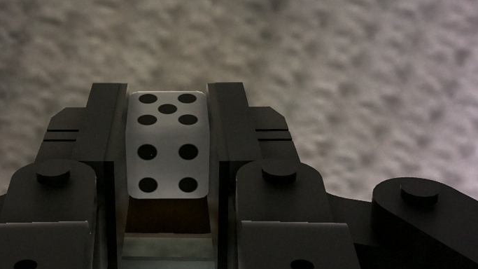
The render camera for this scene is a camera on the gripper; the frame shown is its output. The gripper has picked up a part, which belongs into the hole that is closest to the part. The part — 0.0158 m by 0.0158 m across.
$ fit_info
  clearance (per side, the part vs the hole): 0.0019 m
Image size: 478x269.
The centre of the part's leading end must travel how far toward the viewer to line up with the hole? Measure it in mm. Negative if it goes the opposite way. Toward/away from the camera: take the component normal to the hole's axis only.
-4.3
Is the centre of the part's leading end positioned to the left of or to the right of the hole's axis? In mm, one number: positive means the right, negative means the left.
0.3
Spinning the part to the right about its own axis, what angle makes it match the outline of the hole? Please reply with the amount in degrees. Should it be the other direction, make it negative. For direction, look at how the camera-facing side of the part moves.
-2
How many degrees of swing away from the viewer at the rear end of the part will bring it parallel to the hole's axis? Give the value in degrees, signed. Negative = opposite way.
15
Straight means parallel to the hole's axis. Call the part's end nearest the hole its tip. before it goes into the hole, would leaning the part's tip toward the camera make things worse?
no
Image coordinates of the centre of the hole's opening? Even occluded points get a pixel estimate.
(166, 212)
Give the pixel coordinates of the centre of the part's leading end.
(168, 177)
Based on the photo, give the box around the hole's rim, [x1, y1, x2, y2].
[114, 192, 216, 234]
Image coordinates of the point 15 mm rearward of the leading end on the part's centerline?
(167, 112)
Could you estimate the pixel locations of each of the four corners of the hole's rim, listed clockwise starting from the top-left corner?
(122, 192), (214, 193), (216, 234), (114, 232)
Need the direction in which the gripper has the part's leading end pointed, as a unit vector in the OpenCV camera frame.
[0.02, 0.85, 0.52]
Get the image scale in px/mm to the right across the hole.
4.9
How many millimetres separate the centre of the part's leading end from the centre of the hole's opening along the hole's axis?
9.3 mm
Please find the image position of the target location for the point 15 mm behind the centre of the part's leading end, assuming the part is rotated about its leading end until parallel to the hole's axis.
(167, 104)
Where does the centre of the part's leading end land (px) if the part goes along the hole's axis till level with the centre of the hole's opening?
(168, 221)
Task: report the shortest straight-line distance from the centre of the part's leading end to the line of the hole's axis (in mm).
4.3 mm
